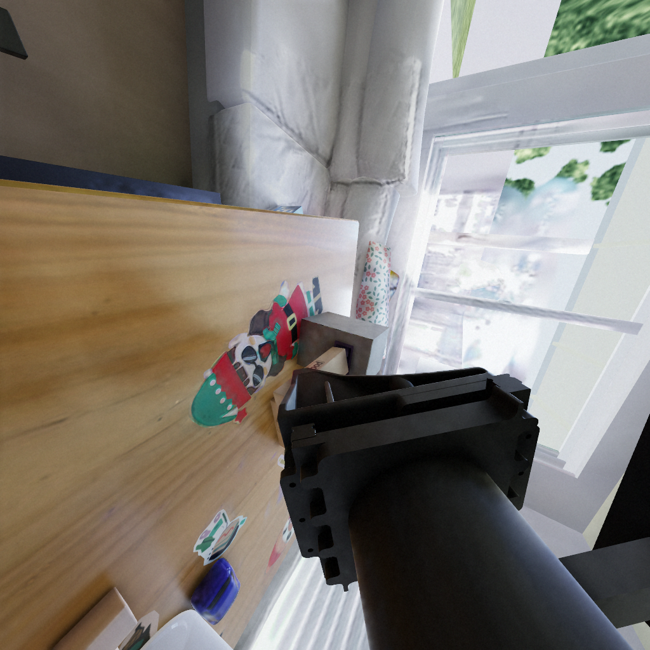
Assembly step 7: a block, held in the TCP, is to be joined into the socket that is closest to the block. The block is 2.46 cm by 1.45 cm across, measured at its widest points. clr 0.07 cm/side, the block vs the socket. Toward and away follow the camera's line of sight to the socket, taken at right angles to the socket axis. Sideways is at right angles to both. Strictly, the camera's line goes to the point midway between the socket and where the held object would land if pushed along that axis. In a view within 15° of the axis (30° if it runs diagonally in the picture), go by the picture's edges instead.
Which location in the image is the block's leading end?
(340, 359)

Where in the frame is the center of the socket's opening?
(341, 358)

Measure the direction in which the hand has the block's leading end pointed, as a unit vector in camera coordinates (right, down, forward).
[0.58, -0.35, 0.73]

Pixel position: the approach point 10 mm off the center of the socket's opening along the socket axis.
(337, 361)

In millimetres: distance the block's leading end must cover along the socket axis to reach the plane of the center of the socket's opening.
5.3 mm

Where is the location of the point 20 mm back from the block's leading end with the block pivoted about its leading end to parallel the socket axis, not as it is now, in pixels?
(330, 366)

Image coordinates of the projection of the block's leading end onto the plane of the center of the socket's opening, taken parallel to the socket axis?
(343, 357)

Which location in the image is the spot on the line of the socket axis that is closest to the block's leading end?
(339, 360)

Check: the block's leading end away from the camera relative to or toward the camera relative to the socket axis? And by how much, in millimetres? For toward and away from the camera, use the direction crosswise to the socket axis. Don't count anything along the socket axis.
toward, 2.0 mm

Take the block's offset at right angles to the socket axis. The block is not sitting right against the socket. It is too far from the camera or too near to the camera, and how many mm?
Too near to the camera, by 2.0 mm.

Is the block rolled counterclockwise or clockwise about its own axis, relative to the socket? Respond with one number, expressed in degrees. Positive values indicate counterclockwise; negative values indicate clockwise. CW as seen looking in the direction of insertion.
+13

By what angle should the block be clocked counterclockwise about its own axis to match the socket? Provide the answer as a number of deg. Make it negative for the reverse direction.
-13

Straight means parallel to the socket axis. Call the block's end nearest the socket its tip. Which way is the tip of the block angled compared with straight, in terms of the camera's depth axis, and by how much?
Toward the camera, 12°
